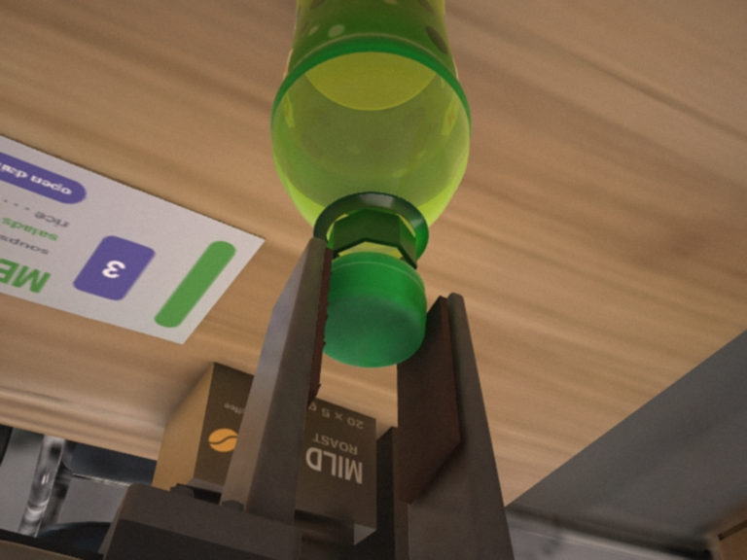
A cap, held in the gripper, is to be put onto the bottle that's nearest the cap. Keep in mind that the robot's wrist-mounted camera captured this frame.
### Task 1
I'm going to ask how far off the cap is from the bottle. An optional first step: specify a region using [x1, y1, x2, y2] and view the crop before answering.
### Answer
[290, 160, 480, 350]
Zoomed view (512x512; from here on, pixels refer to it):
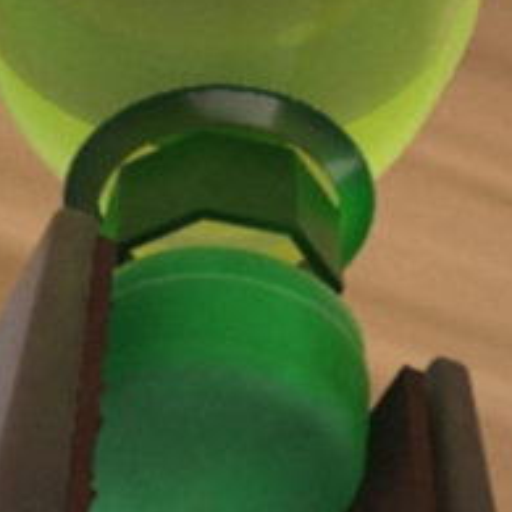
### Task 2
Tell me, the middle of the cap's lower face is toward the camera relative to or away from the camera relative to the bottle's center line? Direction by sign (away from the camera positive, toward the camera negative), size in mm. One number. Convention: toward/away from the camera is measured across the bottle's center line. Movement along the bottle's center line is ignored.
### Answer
1.9
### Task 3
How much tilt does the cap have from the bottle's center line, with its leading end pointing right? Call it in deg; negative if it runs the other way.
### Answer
4
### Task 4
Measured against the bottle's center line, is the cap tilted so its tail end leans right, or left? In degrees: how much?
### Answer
Left, 4°
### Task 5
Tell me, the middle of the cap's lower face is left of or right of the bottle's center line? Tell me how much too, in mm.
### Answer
Left, 0.1 mm
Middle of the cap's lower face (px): (217, 352)
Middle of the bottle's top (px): (218, 299)
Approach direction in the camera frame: [0.00, -0.72, 0.70]
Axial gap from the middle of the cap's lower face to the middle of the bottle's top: 5.3 mm
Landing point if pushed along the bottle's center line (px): (217, 313)
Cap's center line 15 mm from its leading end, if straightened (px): (217, 470)
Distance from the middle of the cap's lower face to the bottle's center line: 1.9 mm
